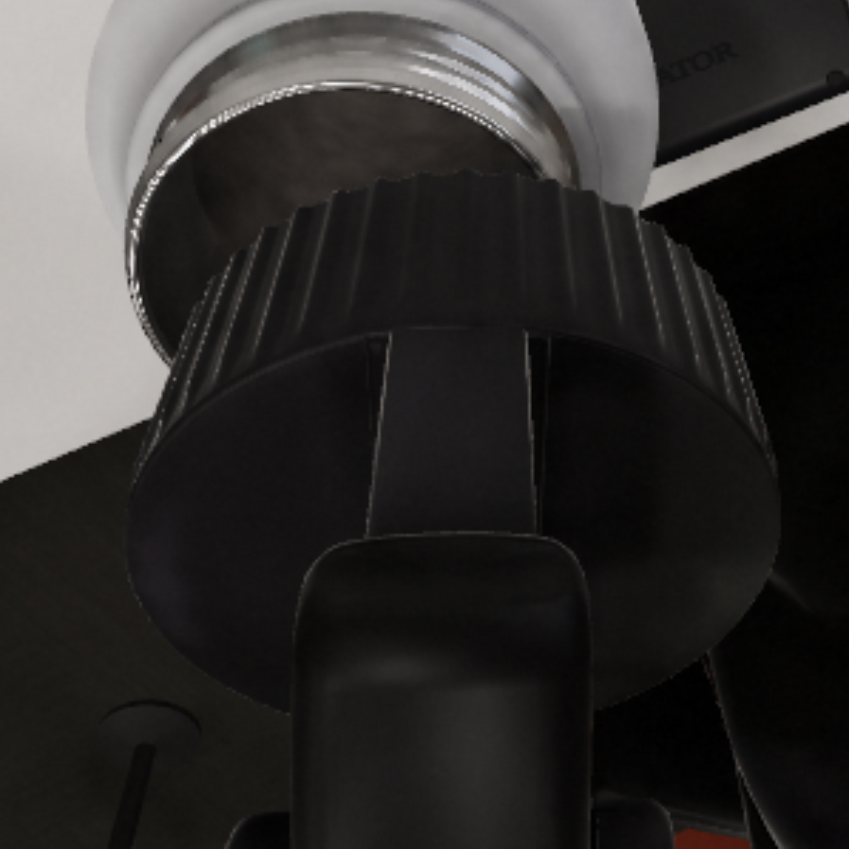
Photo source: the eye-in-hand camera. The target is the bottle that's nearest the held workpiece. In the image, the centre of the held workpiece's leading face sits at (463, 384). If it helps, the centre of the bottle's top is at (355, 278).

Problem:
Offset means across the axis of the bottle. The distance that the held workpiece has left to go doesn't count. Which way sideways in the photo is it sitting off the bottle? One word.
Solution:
right
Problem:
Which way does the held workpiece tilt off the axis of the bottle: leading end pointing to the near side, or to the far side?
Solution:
near side
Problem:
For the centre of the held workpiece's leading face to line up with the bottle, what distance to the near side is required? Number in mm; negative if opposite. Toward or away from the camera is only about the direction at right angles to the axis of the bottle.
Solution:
+7
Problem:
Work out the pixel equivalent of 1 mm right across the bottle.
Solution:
7.9
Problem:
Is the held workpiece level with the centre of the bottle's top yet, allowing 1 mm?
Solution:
no
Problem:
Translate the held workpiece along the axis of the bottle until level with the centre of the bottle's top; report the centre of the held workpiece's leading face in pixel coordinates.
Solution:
(464, 329)
